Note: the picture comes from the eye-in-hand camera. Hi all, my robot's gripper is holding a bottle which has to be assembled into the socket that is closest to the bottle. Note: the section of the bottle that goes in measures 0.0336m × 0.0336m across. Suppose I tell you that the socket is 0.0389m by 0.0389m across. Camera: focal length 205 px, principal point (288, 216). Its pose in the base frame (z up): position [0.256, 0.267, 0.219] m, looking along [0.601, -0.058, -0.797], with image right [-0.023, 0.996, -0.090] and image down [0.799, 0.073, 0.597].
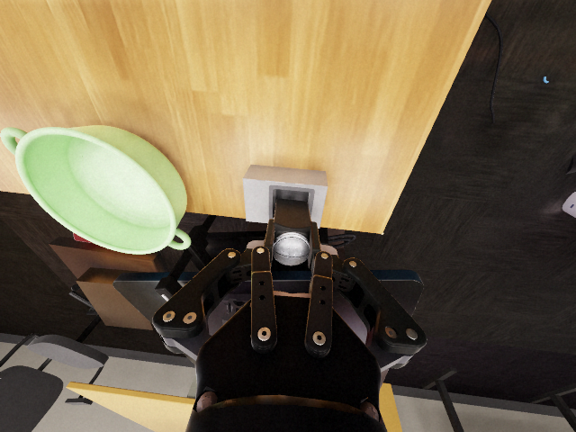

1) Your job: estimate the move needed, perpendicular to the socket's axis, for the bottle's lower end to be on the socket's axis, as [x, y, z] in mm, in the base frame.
[-7.0, -0.3, 0.0]
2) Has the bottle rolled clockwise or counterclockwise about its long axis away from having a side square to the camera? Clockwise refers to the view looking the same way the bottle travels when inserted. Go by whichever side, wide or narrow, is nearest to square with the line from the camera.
clockwise
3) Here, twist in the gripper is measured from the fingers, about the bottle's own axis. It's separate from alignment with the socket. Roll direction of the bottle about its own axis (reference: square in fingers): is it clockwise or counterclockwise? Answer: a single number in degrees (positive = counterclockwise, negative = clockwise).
-2
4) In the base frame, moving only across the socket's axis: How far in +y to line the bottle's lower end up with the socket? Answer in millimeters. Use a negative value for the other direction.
-0.3
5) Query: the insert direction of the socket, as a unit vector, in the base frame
[0.00, 0.00, -1.00]
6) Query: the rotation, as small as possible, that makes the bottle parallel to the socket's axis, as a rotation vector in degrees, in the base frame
[5, 8, 0]
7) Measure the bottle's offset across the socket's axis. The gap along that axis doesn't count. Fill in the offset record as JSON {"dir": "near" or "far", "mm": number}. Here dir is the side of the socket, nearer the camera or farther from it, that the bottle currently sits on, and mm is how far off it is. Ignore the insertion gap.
{"dir": "far", "mm": 6.9}
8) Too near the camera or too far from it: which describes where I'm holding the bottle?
Too far from it.
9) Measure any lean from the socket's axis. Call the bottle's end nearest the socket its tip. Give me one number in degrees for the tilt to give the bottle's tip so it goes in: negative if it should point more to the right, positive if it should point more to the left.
-4°
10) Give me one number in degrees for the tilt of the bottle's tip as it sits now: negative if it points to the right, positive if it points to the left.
+4°
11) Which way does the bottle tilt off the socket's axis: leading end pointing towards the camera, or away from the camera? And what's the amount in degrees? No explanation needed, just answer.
away, 8°
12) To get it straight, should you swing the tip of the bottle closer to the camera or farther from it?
closer
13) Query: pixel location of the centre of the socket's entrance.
(290, 206)
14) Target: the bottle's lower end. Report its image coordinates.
(290, 213)
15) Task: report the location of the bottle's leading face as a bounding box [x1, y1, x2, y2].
[273, 197, 307, 227]
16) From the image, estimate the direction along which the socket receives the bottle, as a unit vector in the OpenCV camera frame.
[0.09, -0.60, 0.80]
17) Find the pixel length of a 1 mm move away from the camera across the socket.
0.8
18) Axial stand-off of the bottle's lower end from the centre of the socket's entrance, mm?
3.5 mm
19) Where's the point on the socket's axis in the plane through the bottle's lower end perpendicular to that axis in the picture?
(290, 207)
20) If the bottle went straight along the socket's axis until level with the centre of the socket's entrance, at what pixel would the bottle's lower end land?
(290, 211)
